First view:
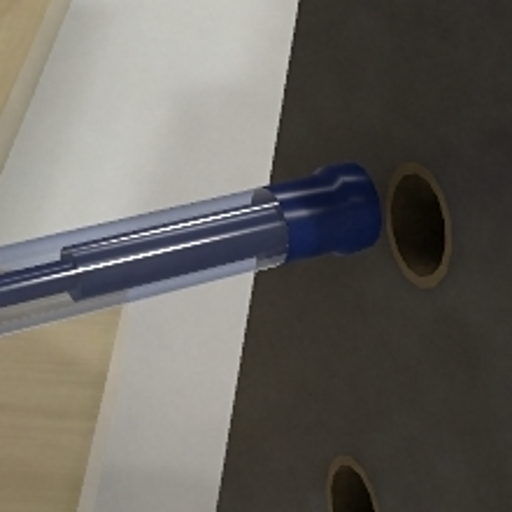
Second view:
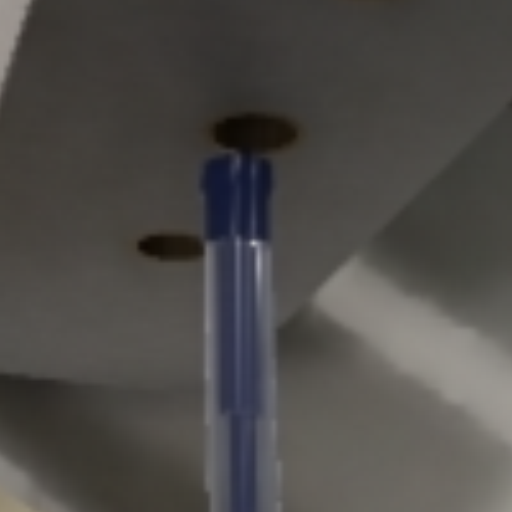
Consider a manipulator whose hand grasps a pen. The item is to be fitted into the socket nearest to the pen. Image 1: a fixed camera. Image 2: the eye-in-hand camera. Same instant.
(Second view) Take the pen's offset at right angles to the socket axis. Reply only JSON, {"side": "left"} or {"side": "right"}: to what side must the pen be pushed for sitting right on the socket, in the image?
{"side": "right"}

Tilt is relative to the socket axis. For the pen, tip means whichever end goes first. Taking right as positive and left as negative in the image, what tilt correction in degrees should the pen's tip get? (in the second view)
2°

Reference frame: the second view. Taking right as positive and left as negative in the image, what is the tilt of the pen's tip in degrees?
-2°

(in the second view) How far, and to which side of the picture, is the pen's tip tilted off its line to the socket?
2° to the left

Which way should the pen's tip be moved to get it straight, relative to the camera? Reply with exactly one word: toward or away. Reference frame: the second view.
away

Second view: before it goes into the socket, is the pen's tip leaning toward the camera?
yes

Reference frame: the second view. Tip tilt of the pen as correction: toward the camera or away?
As correction, the tip should be tilted 4° away from the camera.

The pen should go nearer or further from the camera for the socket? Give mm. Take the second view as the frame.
Further, 2.3 mm.

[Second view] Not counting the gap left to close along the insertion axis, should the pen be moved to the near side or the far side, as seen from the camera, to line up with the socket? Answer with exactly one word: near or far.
far

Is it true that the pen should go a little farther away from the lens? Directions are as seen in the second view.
Yes
